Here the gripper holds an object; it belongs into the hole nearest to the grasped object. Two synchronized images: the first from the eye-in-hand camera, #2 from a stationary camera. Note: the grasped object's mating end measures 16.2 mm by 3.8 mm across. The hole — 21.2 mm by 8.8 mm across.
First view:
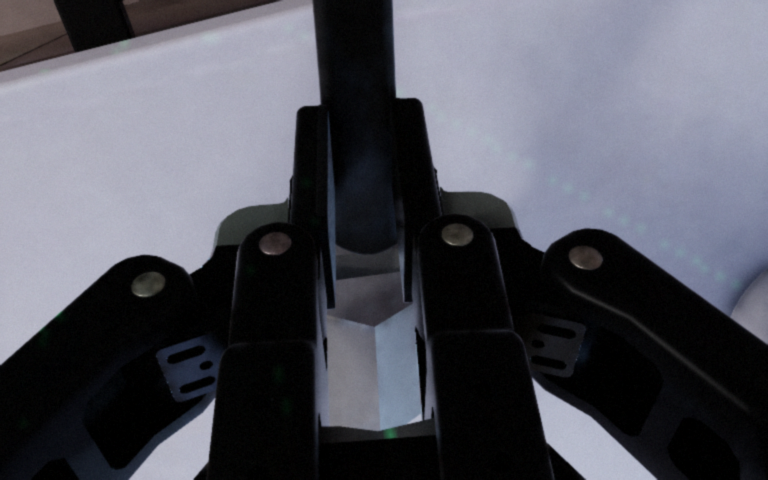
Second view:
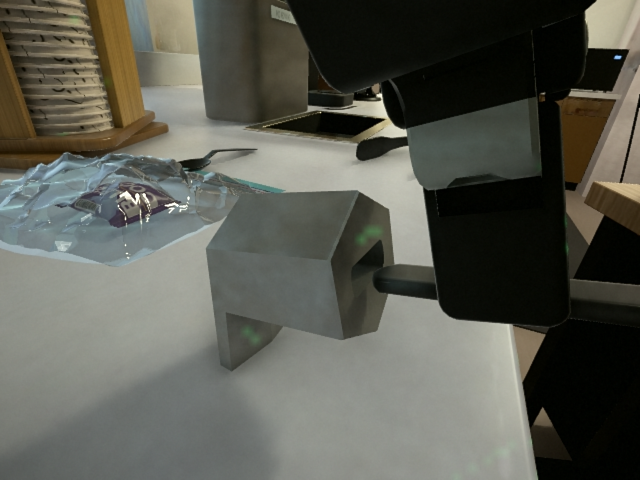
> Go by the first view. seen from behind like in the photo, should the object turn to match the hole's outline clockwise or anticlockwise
anticlockwise
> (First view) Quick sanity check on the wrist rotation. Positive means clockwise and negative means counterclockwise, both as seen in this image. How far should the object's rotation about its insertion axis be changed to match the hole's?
-11°
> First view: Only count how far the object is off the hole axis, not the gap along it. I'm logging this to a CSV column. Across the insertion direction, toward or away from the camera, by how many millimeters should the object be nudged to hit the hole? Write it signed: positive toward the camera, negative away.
1.6
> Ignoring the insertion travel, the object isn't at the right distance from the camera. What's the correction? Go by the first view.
Bring it closer to the camera.
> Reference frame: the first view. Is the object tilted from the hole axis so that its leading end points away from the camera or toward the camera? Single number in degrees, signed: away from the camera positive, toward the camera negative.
0
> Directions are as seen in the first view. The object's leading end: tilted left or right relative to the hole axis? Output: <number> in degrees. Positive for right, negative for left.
0
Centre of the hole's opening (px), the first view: (361, 264)
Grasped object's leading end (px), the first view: (366, 252)
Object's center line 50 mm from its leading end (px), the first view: (356, 52)
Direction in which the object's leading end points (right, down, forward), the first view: [0.02, 0.78, 0.63]
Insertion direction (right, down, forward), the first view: [0.03, 0.78, 0.63]
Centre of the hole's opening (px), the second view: (369, 266)
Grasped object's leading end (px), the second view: (374, 275)
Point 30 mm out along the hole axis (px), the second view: (493, 279)
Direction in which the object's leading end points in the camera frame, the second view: [-0.84, -0.04, 0.54]
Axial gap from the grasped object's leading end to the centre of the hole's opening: 2.2 mm
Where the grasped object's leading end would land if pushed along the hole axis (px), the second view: (367, 274)
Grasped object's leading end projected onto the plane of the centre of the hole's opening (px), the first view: (367, 259)
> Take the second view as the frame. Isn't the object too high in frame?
No
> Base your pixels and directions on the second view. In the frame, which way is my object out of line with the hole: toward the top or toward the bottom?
bottom
